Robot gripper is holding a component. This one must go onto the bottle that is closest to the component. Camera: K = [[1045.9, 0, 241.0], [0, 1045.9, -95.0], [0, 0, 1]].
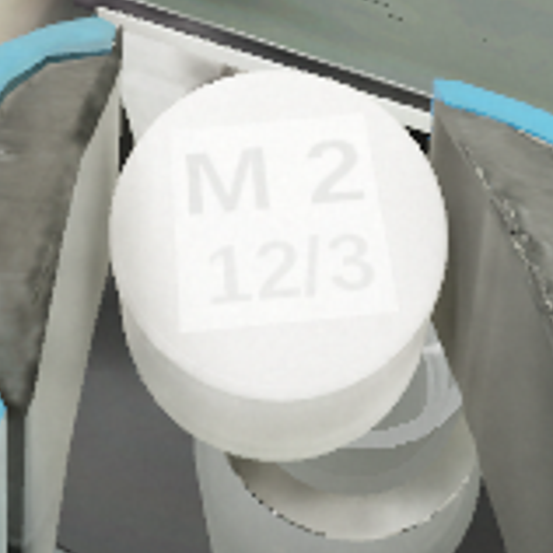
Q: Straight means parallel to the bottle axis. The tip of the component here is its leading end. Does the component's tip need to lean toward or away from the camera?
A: It needs to lean toward the camera.

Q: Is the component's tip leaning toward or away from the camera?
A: It's leaning away from the camera.

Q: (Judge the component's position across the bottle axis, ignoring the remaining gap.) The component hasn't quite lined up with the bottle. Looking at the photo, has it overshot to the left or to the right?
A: It has overshot to the left.
